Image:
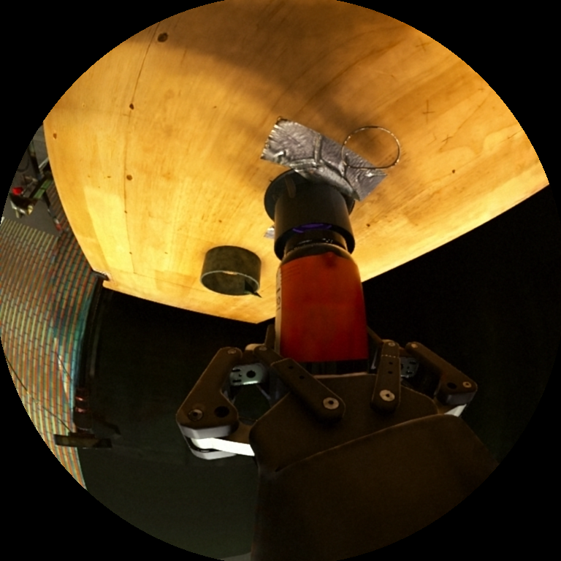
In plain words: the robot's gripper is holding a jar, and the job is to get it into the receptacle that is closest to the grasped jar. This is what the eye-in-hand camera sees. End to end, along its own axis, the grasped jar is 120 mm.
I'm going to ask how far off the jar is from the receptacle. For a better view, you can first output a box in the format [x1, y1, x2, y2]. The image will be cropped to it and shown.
[210, 100, 500, 390]
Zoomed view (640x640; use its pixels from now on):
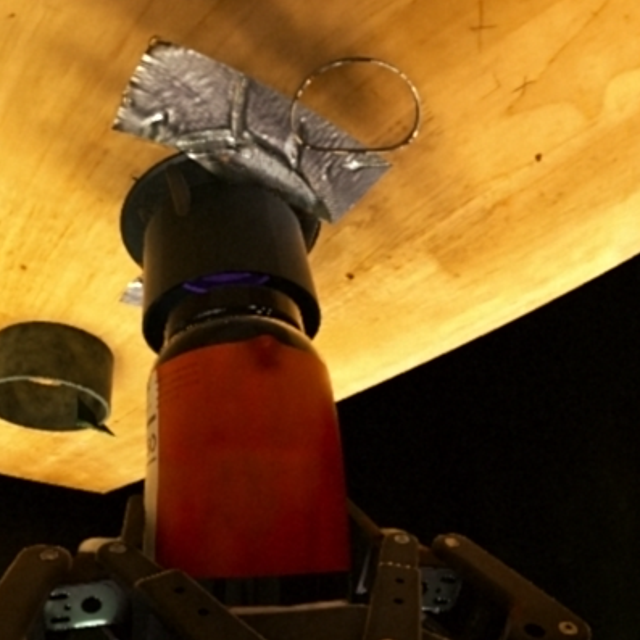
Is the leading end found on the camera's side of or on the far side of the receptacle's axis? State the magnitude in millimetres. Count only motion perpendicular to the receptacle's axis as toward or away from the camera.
camera's side, 10 mm
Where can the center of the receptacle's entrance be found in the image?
(232, 331)
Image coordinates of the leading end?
(233, 326)
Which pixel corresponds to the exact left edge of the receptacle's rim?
(147, 339)
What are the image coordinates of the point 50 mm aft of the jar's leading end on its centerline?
(241, 440)
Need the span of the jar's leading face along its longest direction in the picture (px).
134 px
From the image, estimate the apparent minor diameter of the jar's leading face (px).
75 px
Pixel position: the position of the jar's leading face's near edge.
(229, 283)
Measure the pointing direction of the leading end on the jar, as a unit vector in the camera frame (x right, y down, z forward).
[0.02, -0.91, 0.41]
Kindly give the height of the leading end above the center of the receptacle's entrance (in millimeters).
4 mm
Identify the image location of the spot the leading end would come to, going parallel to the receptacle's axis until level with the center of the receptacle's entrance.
(232, 318)
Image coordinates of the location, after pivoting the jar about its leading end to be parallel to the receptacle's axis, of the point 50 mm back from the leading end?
(242, 440)
